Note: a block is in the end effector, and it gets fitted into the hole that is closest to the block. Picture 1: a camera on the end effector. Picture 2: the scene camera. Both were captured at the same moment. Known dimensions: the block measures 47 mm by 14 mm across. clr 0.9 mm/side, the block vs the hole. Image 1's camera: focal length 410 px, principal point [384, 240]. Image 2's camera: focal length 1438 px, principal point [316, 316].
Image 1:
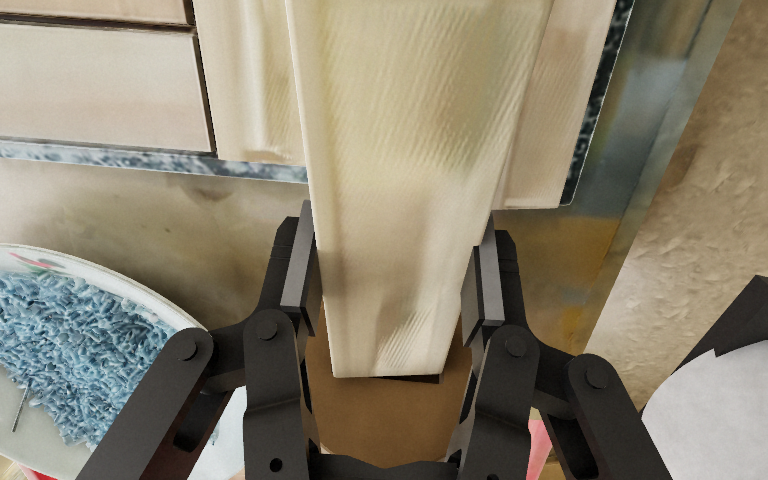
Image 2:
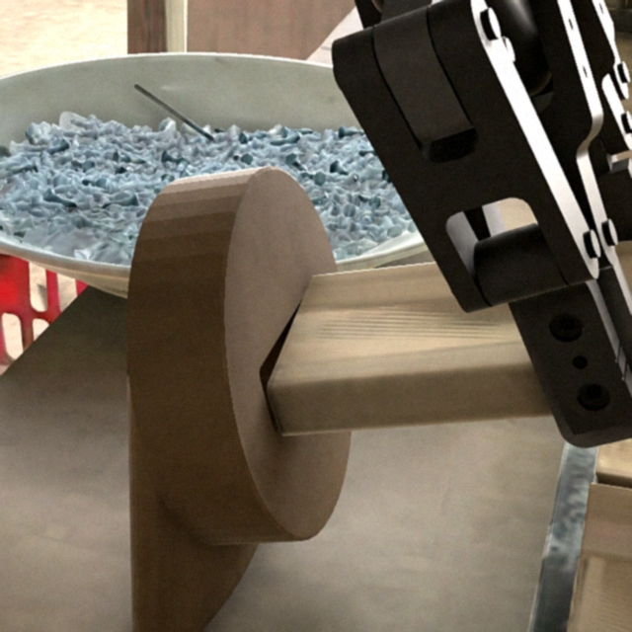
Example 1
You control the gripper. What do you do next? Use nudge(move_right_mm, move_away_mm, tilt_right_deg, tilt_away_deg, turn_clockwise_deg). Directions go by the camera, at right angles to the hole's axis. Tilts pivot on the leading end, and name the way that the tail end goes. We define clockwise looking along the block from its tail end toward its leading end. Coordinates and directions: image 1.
nudge(0.5, -0.3, 0, 0, 8)
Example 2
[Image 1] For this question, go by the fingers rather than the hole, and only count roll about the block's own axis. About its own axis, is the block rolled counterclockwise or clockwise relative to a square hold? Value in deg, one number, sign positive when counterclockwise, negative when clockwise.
6
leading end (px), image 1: [387, 361]
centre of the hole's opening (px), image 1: [388, 361]
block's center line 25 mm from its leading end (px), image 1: [389, 331]
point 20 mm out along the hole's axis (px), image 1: [390, 338]
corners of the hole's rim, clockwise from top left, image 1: [336, 340], [443, 350], [444, 384], [330, 373]
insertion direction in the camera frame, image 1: [-0.04, 0.69, 0.73]
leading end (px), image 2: [297, 352]
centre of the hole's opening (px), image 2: [296, 352]
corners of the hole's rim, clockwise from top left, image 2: [315, 277], [329, 335], [274, 434], [257, 371]
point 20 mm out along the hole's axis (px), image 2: [378, 344]
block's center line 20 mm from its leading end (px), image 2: [380, 344]
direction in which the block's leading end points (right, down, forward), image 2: [-0.94, 0.10, 0.32]
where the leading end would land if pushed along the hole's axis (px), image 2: [296, 352]
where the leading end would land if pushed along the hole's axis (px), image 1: [387, 361]
